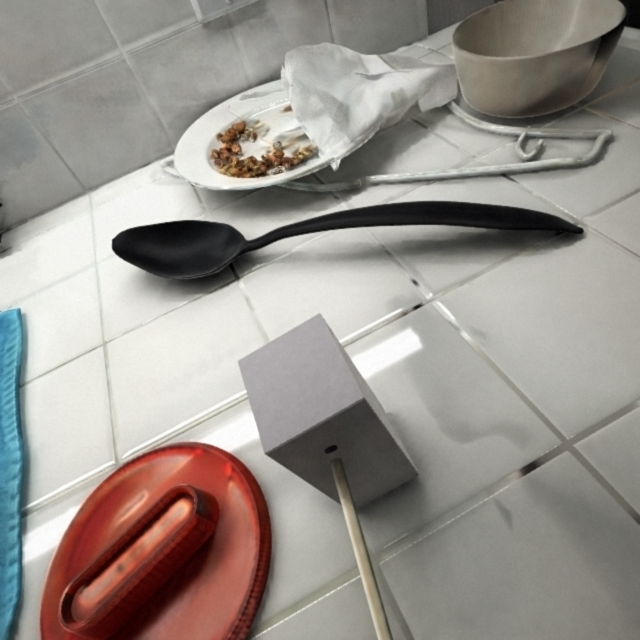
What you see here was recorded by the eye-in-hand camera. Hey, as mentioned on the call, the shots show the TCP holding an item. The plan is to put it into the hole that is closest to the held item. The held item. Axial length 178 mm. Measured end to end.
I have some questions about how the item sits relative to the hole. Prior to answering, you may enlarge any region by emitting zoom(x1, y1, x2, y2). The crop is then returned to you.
zoom(290, 420, 420, 550)
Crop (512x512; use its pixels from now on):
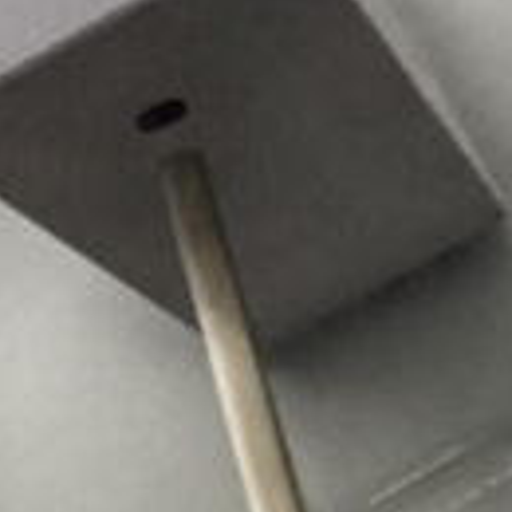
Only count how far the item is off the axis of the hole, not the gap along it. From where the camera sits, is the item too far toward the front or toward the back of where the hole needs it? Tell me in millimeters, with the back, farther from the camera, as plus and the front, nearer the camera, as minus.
+2.7 mm
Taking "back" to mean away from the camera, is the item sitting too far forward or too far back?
too far back
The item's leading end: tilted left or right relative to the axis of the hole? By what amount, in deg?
Right, 7 degrees
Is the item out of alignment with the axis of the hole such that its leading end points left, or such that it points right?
Right
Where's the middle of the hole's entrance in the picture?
[161, 115]
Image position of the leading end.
[181, 161]
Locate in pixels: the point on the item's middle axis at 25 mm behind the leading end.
[260, 445]
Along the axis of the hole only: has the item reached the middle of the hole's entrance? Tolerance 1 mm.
No
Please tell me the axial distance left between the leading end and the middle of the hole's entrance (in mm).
3.5 mm
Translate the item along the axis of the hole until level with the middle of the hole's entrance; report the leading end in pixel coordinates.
[167, 127]
